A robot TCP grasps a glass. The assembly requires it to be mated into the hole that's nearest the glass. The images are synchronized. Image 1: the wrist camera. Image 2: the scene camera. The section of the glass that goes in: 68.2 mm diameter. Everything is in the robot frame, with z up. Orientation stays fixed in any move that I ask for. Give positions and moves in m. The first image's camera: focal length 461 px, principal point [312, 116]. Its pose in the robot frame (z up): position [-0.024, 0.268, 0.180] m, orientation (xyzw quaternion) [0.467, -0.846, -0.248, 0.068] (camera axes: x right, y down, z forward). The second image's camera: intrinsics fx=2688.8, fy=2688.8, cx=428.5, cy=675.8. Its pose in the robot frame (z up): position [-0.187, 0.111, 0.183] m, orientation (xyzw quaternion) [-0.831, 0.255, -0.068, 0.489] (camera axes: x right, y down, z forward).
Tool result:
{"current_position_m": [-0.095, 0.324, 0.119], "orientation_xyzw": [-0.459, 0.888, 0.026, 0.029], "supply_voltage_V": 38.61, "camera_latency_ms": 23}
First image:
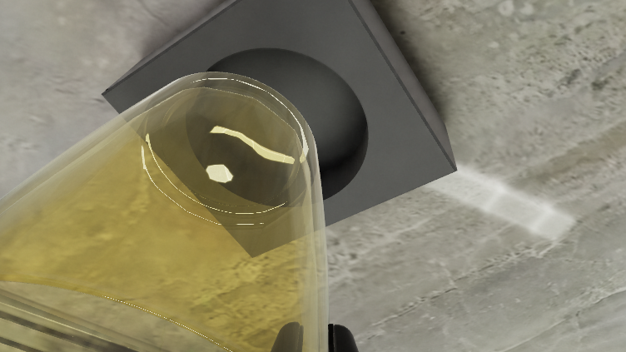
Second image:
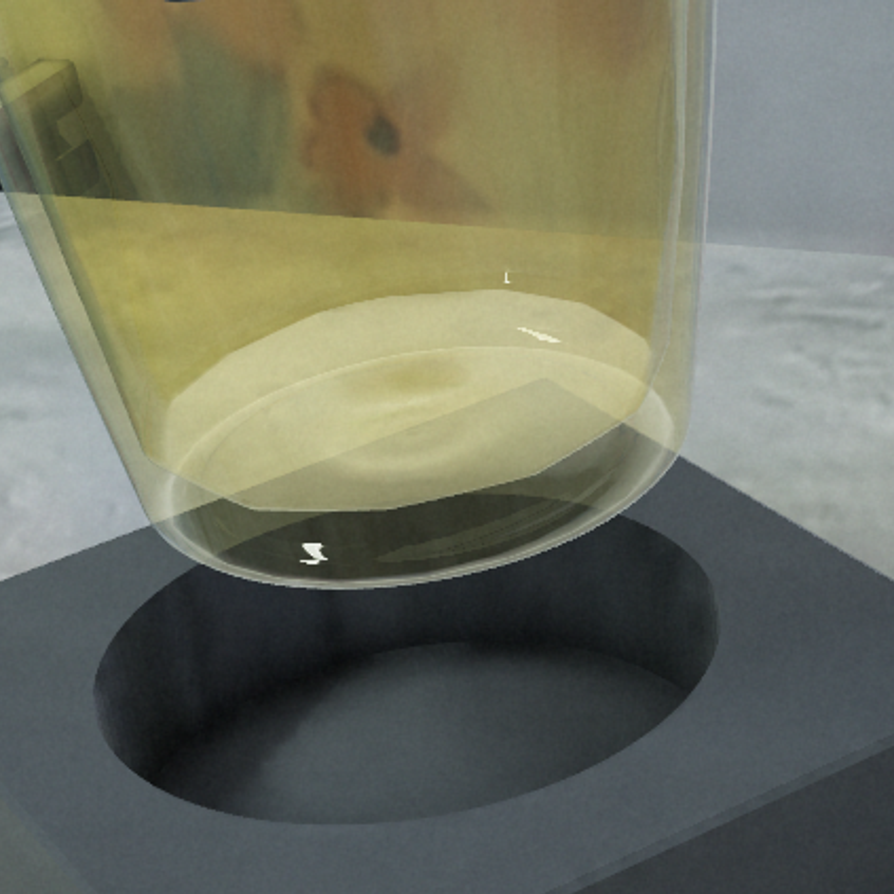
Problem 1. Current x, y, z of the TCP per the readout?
[-0.095, 0.324, 0.119]
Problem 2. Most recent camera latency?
23 ms
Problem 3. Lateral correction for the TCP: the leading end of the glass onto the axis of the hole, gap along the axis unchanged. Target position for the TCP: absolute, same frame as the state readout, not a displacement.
[-0.104, 0.315, 0.119]
